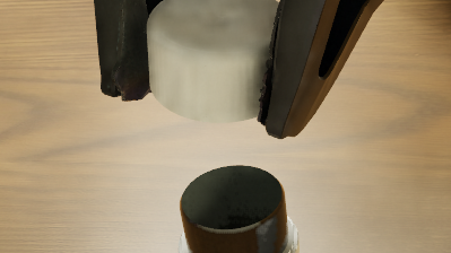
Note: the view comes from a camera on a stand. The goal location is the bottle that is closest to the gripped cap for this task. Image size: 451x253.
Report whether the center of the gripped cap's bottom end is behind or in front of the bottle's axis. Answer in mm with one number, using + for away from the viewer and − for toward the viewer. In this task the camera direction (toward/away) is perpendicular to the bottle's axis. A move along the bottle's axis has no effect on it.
2

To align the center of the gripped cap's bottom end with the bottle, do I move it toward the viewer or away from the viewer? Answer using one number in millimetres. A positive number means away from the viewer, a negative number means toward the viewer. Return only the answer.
-2

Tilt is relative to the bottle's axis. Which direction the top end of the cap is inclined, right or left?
It is inclined to the right.

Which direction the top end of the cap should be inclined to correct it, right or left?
It should be inclined to the left.

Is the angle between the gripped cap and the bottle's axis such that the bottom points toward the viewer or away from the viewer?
away
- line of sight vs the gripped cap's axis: 55 deg
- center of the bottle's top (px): (231, 195)

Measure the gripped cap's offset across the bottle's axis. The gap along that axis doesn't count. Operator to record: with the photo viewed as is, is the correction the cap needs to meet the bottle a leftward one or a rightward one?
Leftward
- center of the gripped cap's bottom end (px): (220, 80)
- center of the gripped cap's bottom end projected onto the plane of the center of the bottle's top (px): (236, 190)
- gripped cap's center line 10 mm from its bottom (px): (220, 41)
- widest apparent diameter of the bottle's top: 107 px
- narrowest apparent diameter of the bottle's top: 66 px
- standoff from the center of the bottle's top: 30 mm
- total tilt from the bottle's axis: 7 deg
